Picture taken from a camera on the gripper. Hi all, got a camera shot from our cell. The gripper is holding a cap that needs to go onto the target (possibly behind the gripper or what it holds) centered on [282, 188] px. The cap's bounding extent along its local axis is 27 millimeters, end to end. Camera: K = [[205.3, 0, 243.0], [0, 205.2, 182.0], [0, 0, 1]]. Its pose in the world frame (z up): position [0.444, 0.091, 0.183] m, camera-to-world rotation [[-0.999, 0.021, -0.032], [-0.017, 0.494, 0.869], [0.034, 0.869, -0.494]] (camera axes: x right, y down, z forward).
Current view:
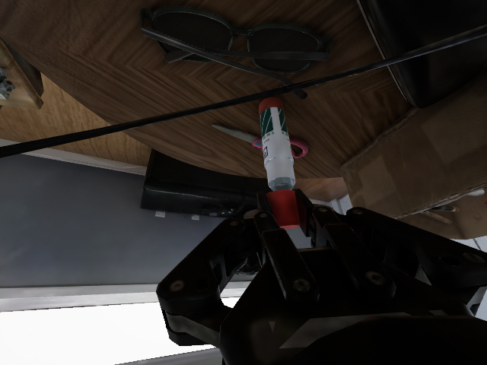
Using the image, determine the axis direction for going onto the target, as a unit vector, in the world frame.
[0.00, 0.00, -1.00]

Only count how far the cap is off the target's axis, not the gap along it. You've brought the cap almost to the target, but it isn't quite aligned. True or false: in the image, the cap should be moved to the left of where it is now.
False

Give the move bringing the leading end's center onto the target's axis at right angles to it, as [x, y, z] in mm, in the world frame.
[-4.9, 4.8, 0.0]

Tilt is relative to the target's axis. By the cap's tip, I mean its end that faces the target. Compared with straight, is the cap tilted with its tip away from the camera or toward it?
It's tilted with its tip toward the camera.

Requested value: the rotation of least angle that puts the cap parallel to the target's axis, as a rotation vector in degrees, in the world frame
[9, 3, 0]

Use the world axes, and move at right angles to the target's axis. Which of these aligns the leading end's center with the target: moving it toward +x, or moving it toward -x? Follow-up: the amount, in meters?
-x, 0.0049 m

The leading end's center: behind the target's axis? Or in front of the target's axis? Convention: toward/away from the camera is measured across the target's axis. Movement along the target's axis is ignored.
In front

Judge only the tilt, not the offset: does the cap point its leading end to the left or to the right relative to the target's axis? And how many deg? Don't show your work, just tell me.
Left, 1°
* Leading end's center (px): (278,194)
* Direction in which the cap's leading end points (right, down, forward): [-0.09, -0.93, 0.35]
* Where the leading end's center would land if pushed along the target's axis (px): (277,185)
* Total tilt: 9°
